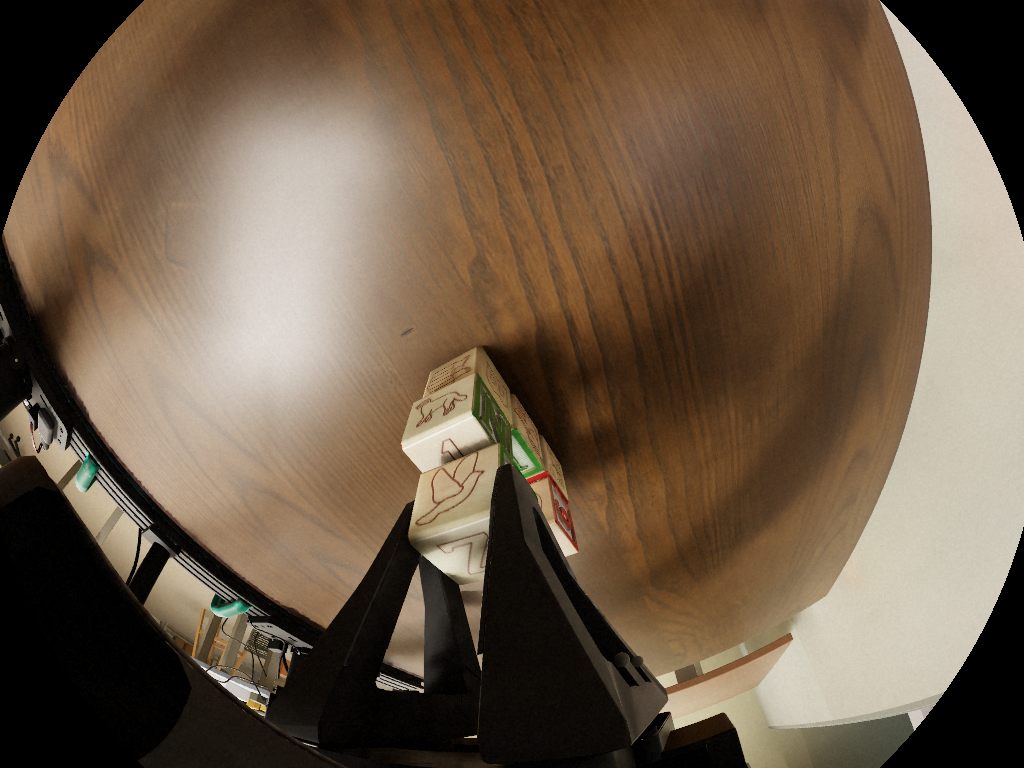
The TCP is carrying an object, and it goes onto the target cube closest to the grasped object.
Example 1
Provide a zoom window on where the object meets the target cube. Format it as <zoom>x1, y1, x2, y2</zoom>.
<zoom>270, 210, 650, 590</zoom>
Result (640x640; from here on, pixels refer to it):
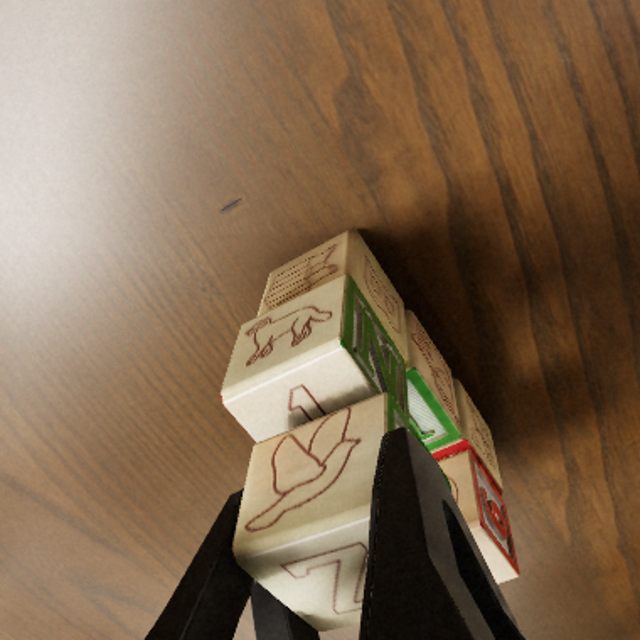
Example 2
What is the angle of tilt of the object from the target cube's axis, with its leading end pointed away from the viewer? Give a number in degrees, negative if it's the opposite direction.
0
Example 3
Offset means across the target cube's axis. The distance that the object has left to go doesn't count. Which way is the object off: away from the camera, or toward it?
toward
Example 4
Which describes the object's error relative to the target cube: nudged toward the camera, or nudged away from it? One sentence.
It's nudged toward the camera.
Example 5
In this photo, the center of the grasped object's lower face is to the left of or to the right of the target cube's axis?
left
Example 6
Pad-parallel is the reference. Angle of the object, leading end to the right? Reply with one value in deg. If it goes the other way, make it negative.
+1
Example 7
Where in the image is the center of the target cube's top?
(392, 425)
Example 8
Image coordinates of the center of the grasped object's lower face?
(355, 462)
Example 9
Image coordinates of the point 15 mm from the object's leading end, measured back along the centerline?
(353, 518)
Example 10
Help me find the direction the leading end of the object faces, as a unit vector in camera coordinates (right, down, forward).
[-0.04, -0.50, 0.87]
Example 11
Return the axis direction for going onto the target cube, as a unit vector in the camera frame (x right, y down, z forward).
[-0.05, -0.50, 0.86]
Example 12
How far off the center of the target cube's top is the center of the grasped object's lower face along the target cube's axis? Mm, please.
37.3 mm
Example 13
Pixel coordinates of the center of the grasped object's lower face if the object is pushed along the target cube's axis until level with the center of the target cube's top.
(358, 356)
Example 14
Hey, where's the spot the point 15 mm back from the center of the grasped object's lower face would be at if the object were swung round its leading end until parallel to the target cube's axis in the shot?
(354, 518)
